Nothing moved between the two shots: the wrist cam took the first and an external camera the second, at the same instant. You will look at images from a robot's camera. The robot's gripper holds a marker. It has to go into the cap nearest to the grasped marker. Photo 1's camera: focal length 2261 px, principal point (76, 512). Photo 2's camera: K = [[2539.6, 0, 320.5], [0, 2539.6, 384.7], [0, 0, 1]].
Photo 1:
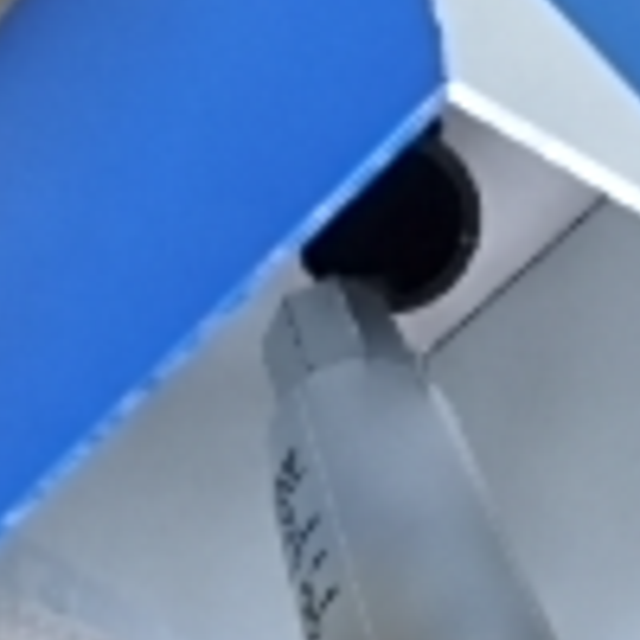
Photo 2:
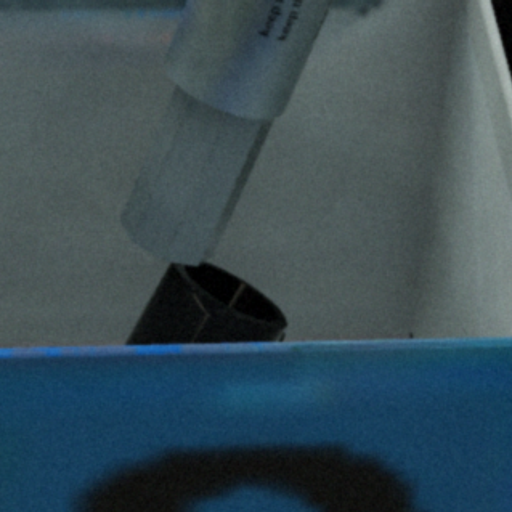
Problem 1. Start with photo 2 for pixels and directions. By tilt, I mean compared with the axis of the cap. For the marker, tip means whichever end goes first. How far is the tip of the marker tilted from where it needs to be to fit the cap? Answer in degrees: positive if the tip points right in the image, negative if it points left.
+6°
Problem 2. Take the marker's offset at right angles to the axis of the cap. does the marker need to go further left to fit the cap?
no
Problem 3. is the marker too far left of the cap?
yes
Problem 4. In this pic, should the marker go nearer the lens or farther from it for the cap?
Farther
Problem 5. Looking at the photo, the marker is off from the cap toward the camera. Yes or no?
Yes
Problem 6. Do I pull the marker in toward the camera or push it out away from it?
Push it out away from the camera, 7.8 mm.
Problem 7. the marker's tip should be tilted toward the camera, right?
yes
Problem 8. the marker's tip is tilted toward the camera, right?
no
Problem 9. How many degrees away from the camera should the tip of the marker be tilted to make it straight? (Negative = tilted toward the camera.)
-13°
